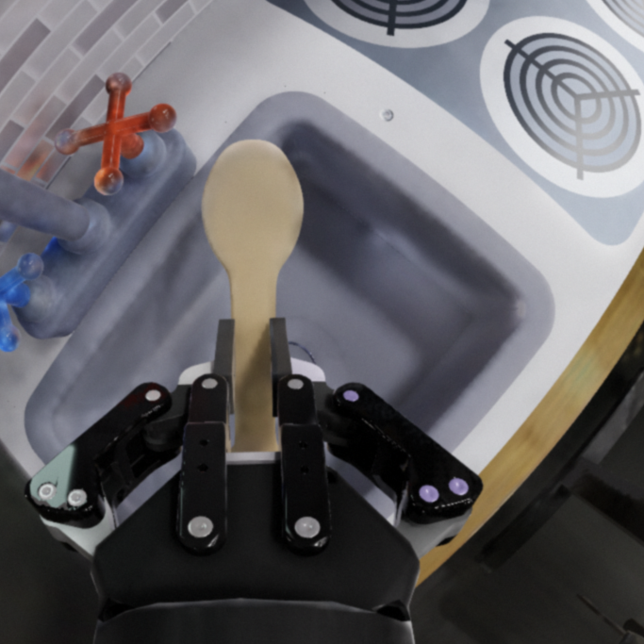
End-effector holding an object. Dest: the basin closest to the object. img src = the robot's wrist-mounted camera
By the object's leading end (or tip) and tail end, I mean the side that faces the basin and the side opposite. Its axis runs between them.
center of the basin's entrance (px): (259, 376)
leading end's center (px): (259, 323)
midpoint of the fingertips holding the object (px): (253, 338)
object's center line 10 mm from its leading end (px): (259, 326)
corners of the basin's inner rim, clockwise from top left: (290, 105), (537, 307), (232, 619), (34, 423)
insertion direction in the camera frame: [0.17, 0.03, 0.98]
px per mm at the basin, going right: 2.1
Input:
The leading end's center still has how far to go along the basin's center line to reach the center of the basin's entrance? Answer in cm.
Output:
Can't tell exactly when looking along the axis: about 0.9 to 3.2 cm. A look from the side would settle it.
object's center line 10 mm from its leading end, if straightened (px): (254, 322)
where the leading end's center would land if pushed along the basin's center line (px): (266, 324)
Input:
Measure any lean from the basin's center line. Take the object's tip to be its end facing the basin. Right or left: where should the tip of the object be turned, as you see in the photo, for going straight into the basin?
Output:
right
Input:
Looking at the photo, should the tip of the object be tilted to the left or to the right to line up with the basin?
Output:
To the right.
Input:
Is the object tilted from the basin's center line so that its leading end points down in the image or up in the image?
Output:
up
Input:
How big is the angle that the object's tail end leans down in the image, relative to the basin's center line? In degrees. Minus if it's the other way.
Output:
8.9
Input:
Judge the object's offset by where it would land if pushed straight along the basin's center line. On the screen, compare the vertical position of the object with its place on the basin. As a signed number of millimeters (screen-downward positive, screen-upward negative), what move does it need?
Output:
+25 mm
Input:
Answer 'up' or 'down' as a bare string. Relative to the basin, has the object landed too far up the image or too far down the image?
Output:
up
